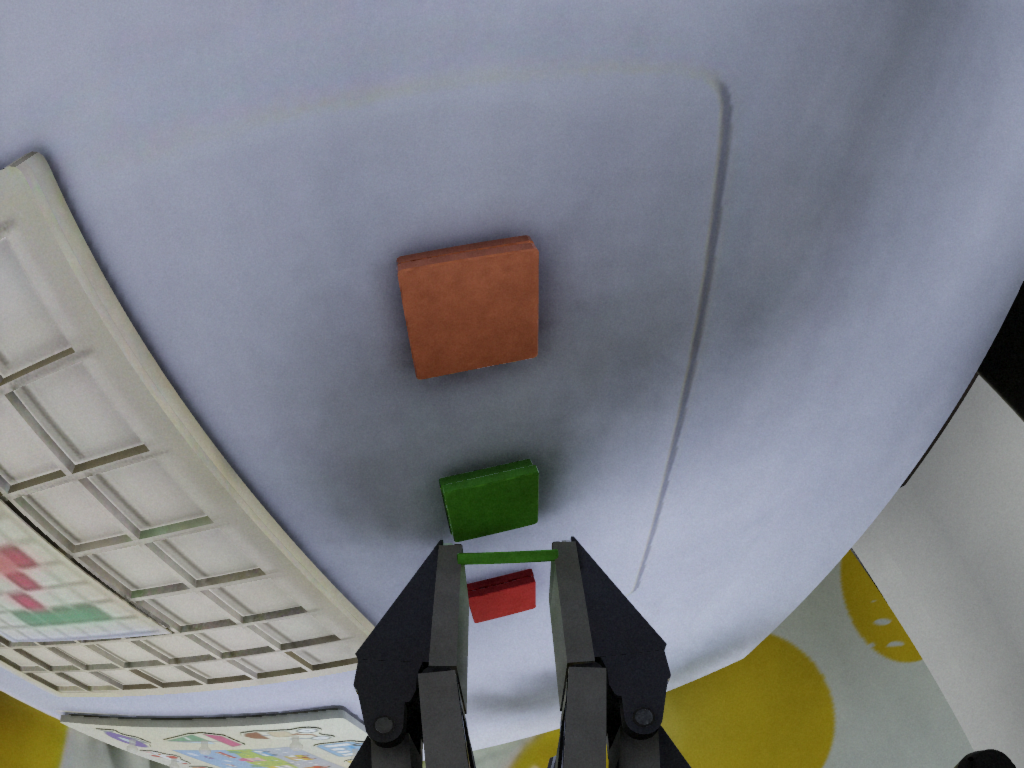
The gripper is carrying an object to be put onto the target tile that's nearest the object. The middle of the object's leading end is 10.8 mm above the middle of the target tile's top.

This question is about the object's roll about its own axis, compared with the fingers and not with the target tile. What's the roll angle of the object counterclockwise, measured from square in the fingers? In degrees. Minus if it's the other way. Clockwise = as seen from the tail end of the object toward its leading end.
-1
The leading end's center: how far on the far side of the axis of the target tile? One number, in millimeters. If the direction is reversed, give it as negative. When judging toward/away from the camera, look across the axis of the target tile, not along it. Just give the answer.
5.7
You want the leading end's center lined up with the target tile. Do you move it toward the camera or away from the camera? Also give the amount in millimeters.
5.7 mm toward
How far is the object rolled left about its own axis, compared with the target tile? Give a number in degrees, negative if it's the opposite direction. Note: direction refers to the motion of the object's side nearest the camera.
1
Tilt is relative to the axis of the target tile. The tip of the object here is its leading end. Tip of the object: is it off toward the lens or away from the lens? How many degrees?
Toward the lens, 28°
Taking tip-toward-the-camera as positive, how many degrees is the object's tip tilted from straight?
28 degrees
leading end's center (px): (506, 552)
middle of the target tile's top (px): (494, 510)
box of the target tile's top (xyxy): [443, 471, 540, 543]
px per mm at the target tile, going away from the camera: 2.0
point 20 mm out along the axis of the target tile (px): (513, 571)
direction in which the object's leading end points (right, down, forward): [-0.04, -0.94, 0.33]
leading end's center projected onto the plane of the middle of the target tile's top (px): (496, 520)
